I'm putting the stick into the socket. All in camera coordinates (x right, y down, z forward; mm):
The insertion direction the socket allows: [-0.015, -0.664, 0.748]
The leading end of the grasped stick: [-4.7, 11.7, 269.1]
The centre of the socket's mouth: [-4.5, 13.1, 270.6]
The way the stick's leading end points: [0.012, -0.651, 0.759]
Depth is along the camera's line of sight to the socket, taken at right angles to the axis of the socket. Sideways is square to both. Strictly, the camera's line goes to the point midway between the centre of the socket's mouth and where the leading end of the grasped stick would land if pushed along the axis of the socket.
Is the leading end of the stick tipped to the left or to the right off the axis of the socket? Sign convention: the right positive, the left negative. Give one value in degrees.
2

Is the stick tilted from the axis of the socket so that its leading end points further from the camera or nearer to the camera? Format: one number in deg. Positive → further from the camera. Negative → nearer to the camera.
1

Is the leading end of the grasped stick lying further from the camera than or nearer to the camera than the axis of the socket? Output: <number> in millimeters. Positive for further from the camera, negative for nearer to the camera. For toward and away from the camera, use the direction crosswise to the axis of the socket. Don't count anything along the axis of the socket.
-2

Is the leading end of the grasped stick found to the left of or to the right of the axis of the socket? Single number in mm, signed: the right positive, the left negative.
0
